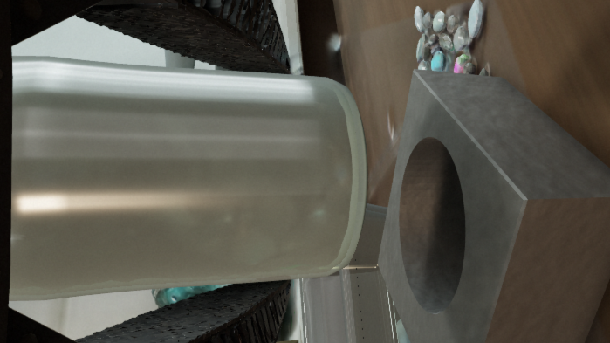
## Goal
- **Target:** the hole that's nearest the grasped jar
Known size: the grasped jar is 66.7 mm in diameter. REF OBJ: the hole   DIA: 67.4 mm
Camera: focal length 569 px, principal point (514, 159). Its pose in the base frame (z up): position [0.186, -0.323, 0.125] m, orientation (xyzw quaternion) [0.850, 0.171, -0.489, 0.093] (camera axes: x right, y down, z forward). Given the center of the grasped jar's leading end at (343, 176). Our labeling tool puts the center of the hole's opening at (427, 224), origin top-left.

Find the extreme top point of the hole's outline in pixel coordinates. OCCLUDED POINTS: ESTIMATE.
(426, 137)
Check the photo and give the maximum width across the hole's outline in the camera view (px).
177
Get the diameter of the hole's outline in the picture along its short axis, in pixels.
66
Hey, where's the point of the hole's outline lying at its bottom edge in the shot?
(429, 312)
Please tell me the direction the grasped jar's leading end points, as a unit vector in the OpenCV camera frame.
[0.85, 0.01, 0.53]
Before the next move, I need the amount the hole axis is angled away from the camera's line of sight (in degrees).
68
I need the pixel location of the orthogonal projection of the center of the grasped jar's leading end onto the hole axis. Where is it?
(338, 228)
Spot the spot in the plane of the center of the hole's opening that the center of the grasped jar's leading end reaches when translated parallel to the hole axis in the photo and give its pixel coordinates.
(435, 176)
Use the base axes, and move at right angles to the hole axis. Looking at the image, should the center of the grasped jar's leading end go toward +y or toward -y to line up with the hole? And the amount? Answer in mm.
20 mm -y
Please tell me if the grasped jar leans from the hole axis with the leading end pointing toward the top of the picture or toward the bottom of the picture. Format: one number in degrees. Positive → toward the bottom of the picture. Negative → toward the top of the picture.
0
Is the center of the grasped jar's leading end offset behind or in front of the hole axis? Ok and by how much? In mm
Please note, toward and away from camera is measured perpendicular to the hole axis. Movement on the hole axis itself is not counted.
9 mm in front
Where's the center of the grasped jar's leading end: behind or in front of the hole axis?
in front
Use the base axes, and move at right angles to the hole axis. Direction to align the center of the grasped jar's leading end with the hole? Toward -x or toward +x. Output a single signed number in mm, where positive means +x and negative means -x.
0
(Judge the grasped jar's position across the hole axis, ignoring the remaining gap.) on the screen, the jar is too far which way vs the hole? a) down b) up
b
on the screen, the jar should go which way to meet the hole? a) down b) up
a
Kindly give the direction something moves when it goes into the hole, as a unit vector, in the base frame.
[0.00, 0.00, -1.00]
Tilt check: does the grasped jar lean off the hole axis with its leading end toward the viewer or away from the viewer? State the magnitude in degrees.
1 degree away
